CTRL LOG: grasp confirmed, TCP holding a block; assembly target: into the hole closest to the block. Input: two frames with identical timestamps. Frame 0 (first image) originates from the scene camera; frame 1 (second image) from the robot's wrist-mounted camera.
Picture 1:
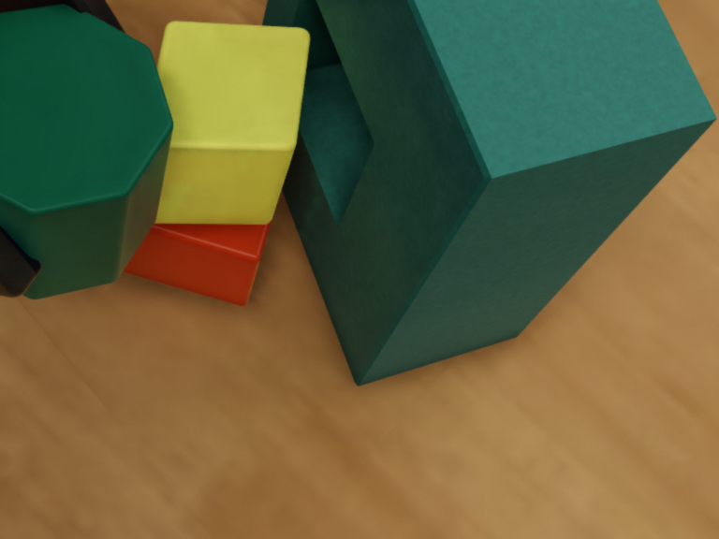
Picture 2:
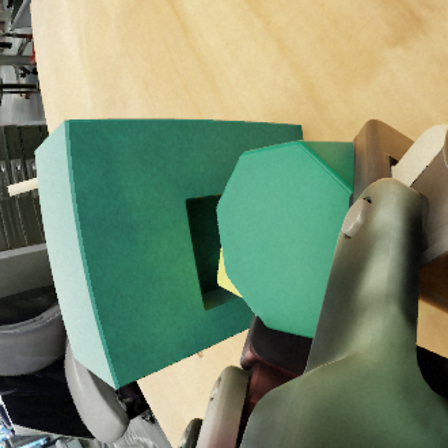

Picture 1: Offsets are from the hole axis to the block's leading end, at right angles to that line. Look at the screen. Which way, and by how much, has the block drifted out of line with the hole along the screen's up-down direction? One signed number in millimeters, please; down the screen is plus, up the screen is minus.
-1.7 mm
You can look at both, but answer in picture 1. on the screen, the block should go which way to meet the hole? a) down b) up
a
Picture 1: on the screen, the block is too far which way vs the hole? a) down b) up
b
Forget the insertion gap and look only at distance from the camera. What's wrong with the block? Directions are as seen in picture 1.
Too close to the camera.
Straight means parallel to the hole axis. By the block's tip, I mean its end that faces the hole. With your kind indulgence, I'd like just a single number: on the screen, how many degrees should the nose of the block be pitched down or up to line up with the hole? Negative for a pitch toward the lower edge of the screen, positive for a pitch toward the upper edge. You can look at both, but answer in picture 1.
+3°
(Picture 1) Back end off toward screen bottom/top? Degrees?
Toward screen top, 3°
